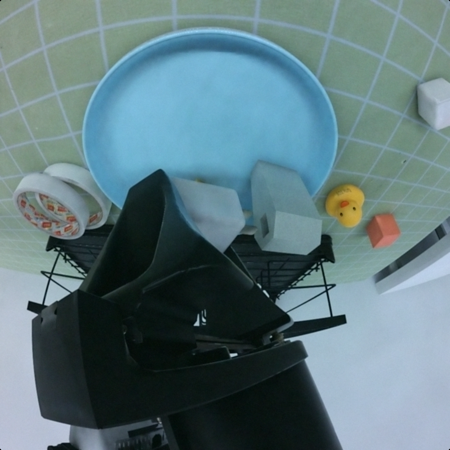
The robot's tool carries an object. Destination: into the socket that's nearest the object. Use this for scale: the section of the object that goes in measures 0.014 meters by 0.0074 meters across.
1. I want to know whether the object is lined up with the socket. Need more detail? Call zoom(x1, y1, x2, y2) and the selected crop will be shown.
zoom(140, 160, 290, 310)
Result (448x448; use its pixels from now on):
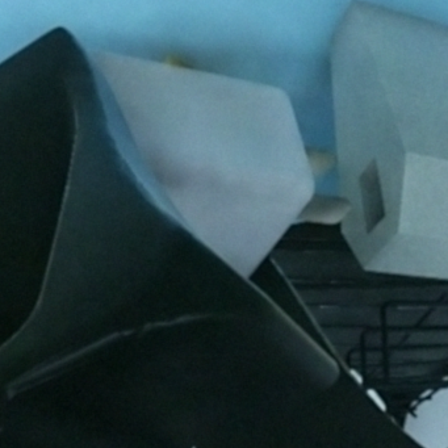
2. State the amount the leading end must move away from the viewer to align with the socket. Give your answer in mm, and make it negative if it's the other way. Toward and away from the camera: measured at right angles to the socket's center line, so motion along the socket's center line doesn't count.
-1
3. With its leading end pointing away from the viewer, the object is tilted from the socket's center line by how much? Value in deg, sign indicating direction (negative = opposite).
9
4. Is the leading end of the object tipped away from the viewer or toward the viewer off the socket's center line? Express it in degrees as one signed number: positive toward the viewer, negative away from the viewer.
-9
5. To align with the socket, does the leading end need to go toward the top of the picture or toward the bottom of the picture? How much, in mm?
down, 1 mm
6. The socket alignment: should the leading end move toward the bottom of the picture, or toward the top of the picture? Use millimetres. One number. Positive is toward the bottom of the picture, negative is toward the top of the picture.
1
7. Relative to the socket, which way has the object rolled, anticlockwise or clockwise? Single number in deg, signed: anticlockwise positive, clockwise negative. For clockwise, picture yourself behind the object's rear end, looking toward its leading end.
6
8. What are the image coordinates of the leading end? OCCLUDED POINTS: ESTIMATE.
(338,187)
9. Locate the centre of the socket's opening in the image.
(371,195)
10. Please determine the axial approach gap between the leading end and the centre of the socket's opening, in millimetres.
8 mm
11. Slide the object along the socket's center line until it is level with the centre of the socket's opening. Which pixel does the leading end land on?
(370,193)
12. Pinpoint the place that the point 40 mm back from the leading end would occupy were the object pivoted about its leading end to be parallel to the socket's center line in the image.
(149,157)
